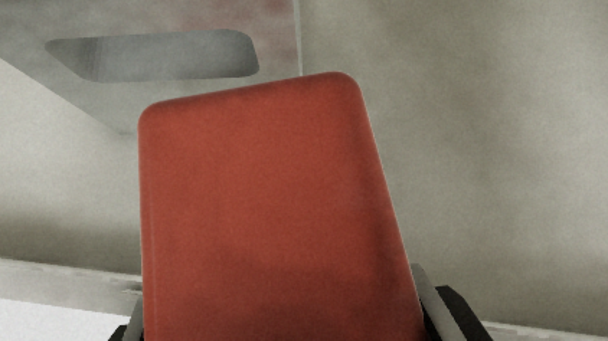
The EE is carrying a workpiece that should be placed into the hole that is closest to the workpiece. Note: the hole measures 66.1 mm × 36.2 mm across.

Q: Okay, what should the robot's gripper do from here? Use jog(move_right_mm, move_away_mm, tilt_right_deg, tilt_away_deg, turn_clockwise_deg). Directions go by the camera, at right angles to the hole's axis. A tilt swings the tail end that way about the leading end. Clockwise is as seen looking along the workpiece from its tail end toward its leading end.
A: jog(-29.9, 4.8, -8, 5, -1)
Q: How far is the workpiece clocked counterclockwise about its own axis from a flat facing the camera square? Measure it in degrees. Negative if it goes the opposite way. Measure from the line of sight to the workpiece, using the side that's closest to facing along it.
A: 4
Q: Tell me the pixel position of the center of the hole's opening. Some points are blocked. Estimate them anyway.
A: (156, 59)
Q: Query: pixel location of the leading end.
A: (247, 100)
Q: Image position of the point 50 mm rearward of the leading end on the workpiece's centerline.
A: (273, 273)
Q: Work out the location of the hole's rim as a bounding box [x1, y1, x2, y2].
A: [32, 27, 262, 83]
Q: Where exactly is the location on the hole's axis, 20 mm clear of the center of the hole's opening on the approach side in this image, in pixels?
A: (150, 118)
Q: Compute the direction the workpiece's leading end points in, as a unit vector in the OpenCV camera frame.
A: [-0.12, -0.90, 0.43]
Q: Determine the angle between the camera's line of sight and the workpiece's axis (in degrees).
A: 67 deg
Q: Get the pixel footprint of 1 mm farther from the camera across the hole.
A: 1.3
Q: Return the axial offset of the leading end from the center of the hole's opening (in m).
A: 0.0140 m
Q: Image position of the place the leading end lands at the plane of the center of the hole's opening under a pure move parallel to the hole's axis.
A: (248, 59)
